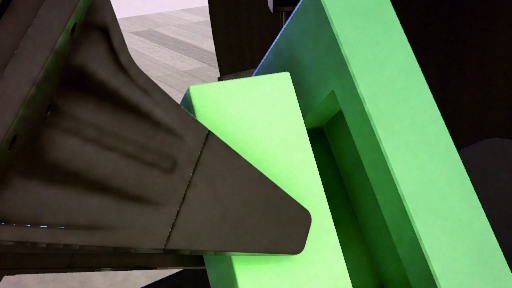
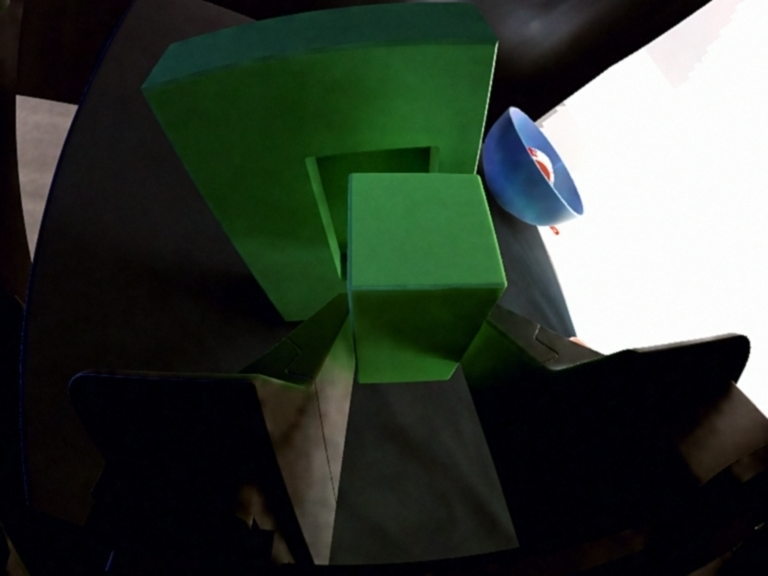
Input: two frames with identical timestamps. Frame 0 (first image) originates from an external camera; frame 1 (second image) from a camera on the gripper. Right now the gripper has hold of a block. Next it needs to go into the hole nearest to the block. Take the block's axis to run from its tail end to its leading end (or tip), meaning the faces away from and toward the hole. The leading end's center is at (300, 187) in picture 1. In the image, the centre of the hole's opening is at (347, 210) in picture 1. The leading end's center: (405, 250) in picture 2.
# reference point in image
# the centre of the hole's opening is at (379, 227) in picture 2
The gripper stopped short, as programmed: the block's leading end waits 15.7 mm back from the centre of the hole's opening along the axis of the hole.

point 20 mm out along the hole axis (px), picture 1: (288, 228)
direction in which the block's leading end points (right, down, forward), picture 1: [0.92, -0.18, 0.36]
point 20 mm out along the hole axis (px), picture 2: (383, 282)
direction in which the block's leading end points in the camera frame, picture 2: [-0.04, -0.87, 0.49]
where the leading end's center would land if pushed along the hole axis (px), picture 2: (400, 206)
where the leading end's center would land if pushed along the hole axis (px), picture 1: (346, 175)

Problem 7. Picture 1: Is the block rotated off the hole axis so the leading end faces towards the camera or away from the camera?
towards

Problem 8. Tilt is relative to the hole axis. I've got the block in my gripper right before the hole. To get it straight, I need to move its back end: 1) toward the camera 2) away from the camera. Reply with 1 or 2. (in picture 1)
1

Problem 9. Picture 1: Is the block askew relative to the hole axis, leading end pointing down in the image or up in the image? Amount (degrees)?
down, 2°

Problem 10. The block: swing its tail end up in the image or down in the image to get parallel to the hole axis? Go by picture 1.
down

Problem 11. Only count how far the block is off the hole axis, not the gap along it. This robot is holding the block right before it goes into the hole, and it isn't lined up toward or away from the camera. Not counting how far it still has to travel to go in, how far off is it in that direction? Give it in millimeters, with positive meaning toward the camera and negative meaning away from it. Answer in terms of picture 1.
+5 mm

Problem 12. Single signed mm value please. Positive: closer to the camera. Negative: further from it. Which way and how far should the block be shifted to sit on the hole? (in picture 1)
-5

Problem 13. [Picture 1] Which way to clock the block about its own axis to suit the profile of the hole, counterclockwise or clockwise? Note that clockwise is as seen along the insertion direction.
counterclockwise

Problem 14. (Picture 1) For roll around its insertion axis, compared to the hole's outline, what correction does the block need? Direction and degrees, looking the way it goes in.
Counterclockwise 5°

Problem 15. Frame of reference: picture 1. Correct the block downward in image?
Yes

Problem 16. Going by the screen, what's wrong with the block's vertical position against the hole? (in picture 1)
It's high

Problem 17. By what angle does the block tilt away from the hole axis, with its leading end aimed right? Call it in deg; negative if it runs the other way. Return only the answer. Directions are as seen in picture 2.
1

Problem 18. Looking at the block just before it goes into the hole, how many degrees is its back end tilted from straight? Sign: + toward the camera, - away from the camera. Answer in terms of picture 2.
+2°

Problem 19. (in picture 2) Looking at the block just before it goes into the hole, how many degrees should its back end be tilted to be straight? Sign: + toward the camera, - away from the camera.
-2°
